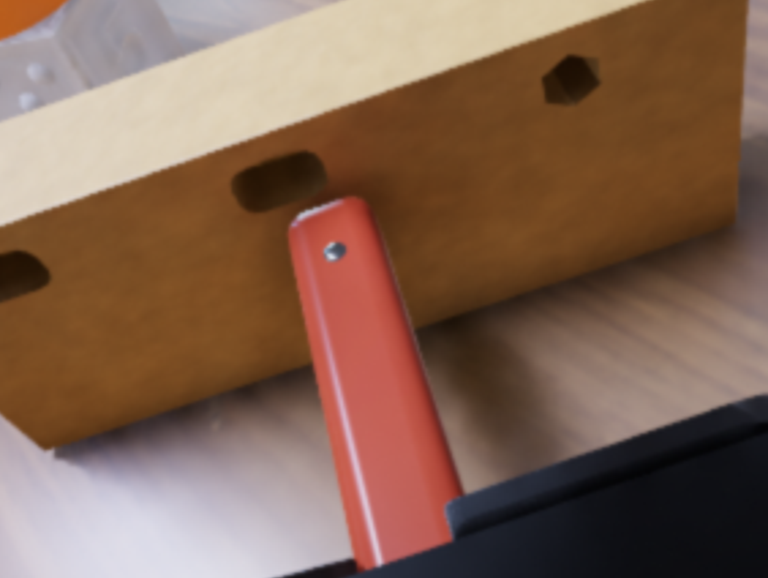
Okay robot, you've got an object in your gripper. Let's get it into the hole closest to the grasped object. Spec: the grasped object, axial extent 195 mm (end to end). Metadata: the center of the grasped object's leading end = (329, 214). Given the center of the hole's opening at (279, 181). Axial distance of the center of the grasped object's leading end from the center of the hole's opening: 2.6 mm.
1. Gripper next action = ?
Tilt the object's rear end 2 deg toward the camera, pivoting on its leading end. Shift the object 8.2 mm left and 8.4 mm toward the camera. Then guide it straight in.

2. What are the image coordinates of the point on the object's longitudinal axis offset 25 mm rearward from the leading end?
(356, 319)

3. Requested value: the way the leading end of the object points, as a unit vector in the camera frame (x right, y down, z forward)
[-0.22, -0.68, 0.70]

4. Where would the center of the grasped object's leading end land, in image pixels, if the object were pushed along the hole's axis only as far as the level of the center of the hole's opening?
(327, 205)
